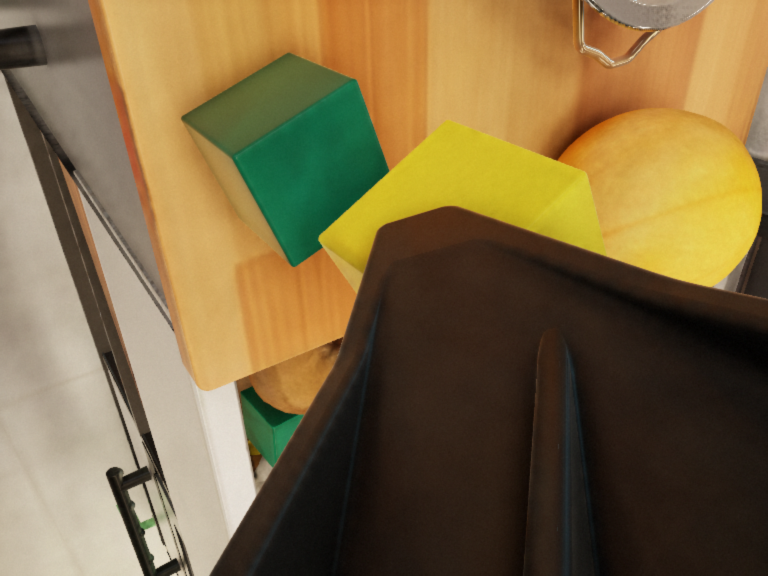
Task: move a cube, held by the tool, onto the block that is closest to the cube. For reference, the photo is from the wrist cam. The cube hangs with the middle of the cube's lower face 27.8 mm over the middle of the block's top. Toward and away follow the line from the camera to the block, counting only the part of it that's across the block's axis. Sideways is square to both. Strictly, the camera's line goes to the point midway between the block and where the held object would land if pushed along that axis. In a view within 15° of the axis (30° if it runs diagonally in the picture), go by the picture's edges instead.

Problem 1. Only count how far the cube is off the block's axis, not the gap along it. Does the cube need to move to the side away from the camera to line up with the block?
No

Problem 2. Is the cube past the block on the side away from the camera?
Yes

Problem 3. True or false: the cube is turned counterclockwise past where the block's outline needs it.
True

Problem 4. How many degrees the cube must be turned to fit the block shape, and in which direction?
8.7° clockwise

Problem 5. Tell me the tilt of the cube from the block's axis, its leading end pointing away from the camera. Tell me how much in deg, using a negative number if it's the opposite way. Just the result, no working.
-1.4

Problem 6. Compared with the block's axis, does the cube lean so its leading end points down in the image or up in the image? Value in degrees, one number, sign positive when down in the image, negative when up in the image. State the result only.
1.1

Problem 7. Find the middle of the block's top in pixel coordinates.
(324, 178)

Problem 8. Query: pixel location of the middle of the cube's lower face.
(415, 235)

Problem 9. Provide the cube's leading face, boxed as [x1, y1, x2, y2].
[314, 116, 496, 339]

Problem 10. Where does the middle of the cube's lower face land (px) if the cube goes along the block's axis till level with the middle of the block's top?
(335, 184)

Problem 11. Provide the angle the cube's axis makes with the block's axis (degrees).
1.7°
